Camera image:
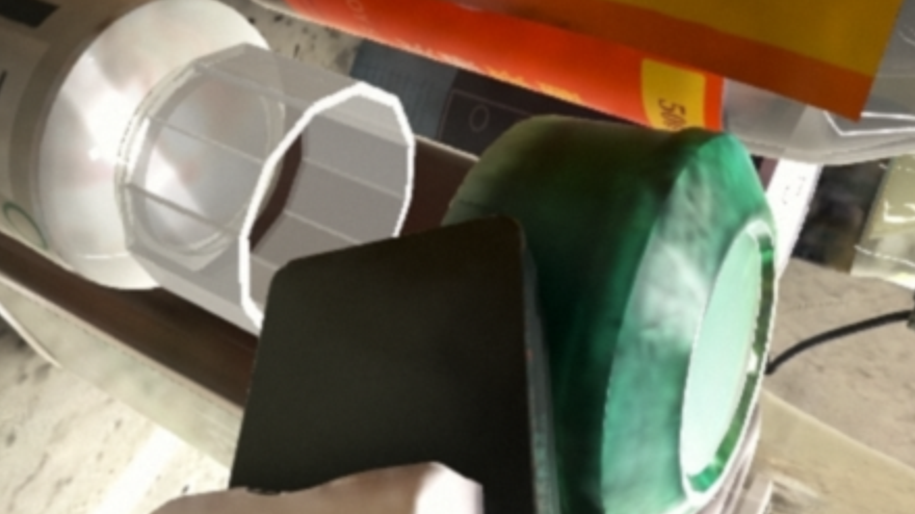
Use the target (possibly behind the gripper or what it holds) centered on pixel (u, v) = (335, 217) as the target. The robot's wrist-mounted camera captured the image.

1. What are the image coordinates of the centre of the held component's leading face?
(517, 302)
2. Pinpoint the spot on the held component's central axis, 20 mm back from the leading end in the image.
(703, 347)
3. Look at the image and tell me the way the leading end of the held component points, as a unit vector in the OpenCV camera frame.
[-0.85, -0.17, 0.49]
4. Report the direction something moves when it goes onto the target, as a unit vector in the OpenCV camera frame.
[-0.85, -0.33, 0.41]
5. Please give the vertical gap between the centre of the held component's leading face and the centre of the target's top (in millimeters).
28.5 mm
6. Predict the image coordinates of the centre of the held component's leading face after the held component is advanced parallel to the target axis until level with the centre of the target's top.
(305, 212)
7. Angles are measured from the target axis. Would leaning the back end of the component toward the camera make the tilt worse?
Yes
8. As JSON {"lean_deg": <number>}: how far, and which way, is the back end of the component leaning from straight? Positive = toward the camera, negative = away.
{"lean_deg": 7}
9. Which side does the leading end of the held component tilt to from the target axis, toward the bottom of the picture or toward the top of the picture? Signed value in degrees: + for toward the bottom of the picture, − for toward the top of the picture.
+8
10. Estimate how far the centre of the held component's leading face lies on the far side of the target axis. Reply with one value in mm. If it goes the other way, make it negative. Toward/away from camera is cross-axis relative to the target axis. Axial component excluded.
-6.4
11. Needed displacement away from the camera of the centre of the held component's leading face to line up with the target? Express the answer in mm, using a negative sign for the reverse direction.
+6.4
